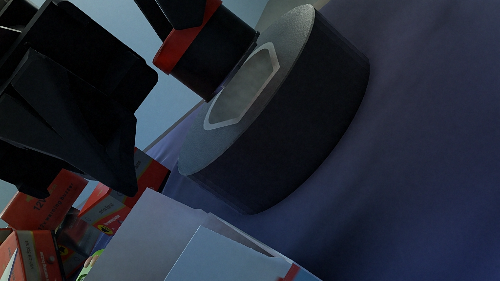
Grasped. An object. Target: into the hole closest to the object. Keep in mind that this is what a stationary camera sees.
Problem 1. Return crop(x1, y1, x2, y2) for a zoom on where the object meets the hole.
crop(110, 0, 300, 190)
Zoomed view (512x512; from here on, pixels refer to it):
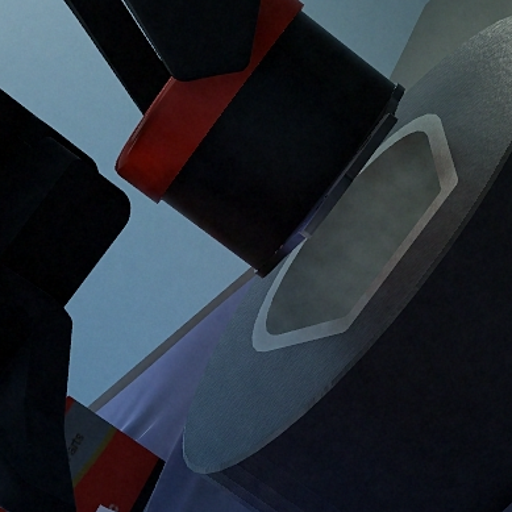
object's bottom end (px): (335, 182)
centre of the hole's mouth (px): (352, 235)
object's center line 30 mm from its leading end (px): (219, 93)
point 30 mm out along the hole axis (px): (240, 147)
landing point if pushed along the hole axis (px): (371, 211)
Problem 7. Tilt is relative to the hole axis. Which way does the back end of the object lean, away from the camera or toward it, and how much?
Away from the camera, 8 degrees.
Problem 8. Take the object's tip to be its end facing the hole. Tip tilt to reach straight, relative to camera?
8° away from the camera.
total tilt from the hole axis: 8°
